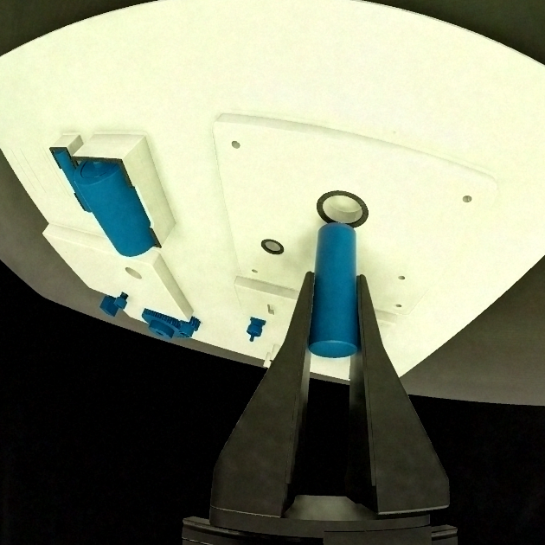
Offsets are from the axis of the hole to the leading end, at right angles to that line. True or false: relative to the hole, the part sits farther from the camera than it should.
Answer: True
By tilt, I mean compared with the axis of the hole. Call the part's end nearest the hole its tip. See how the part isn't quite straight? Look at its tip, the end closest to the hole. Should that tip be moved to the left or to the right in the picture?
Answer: Right
